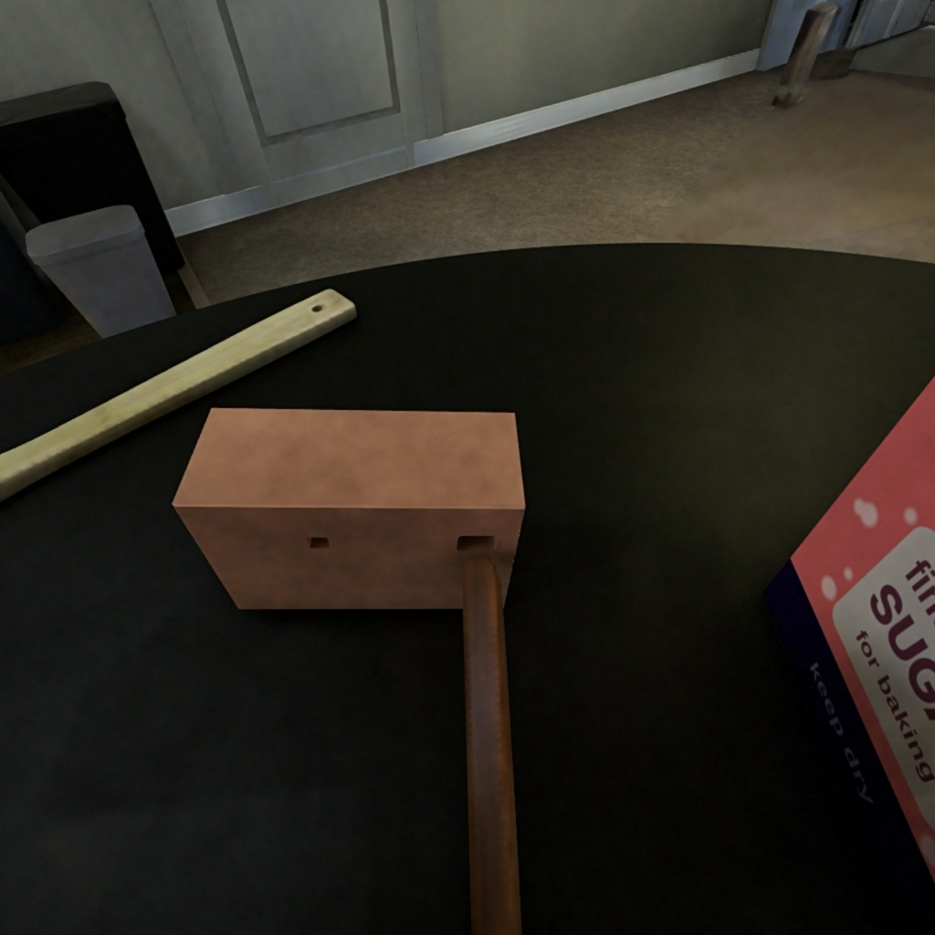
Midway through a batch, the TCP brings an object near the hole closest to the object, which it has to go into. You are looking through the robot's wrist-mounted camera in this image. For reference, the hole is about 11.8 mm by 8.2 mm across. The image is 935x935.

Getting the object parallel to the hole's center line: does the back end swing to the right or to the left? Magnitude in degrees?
0°
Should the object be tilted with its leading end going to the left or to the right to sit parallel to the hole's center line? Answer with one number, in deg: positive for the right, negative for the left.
0
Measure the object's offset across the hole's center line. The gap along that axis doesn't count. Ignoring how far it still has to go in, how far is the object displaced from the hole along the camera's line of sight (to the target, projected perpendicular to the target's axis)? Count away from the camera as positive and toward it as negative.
+4 mm
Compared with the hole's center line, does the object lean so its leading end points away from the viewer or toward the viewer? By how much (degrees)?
toward, 5°
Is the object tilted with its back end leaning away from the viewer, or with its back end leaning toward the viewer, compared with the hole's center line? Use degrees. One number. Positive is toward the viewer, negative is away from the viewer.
-5
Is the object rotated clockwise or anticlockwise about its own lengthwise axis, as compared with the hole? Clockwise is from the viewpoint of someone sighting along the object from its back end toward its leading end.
anticlockwise
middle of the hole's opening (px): [477, 543]
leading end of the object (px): [480, 561]
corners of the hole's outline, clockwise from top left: [457, 535], [498, 535], [496, 551], [456, 550]
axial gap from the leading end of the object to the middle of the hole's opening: 4 mm
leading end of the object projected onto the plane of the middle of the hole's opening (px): [480, 550]
